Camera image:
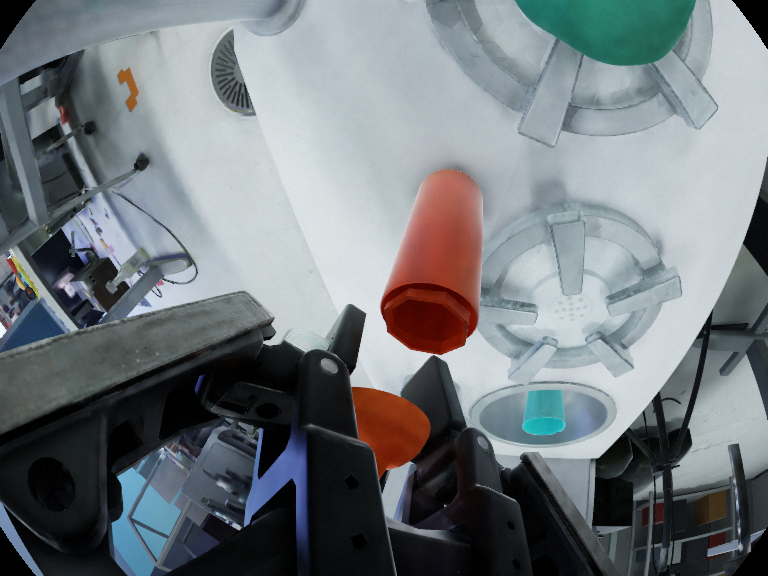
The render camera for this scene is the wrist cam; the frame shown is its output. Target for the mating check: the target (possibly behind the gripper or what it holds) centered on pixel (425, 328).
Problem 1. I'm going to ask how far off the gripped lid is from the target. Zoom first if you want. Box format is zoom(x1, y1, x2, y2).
zoom(240, 230, 530, 520)
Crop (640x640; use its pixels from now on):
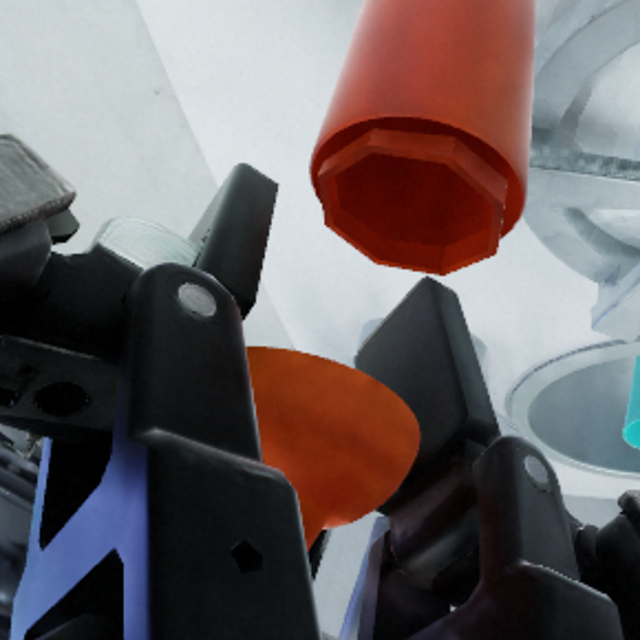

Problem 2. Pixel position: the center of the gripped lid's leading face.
(289, 423)

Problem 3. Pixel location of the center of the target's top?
(409, 216)

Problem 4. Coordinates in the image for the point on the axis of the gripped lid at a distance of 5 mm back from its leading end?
(281, 454)

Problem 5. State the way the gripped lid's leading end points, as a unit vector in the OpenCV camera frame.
[0.18, -0.53, 0.83]

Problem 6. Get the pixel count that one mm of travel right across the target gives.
6.7

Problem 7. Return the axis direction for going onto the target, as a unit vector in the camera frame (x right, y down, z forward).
[0.30, -0.66, 0.68]

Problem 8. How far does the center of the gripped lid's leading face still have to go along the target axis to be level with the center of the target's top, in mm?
32.9 mm

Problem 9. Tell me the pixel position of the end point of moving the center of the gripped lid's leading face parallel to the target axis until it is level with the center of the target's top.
(356, 240)

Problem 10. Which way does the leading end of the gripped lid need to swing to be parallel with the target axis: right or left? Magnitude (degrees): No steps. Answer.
Right, 6 degrees

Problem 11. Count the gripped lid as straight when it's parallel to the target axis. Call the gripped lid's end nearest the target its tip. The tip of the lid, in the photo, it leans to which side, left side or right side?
left

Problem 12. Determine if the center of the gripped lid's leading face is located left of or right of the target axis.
Left

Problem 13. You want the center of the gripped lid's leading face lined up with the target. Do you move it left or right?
Right

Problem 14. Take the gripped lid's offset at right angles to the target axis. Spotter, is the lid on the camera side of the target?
No

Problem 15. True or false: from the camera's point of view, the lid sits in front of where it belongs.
False

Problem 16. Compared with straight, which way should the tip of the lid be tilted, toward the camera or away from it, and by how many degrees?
Toward the camera, 12°

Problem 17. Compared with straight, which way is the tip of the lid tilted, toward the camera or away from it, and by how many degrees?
Away from the camera, 12°
